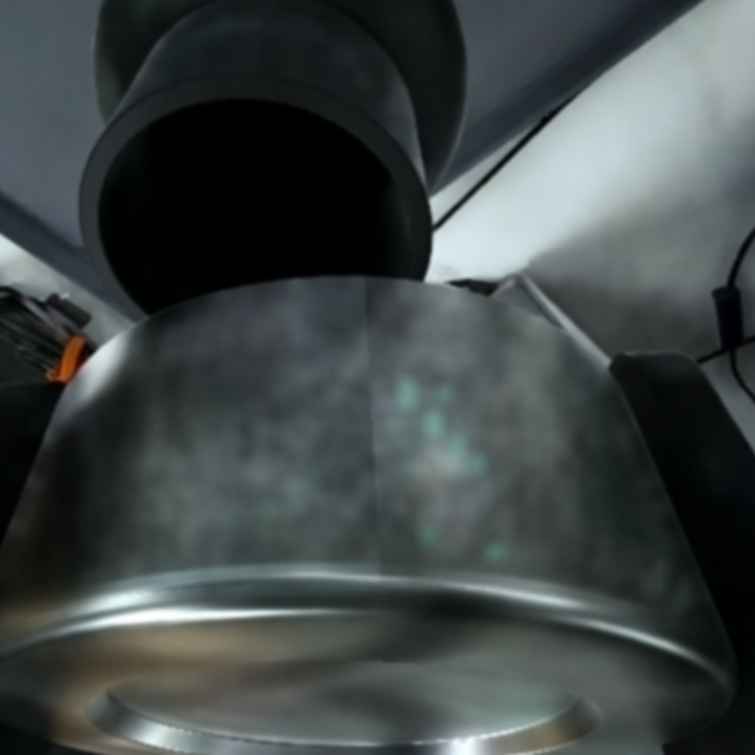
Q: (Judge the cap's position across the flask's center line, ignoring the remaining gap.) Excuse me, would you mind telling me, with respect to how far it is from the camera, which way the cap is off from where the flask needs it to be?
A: Too far from the camera
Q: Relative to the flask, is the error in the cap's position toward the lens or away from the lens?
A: Away from the lens
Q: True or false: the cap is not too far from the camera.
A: False
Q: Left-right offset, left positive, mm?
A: -12.0 mm
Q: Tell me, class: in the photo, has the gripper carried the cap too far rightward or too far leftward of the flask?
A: It has carried it too far rightward.
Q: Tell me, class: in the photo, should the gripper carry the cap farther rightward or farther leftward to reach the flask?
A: It should carry it farther leftward.
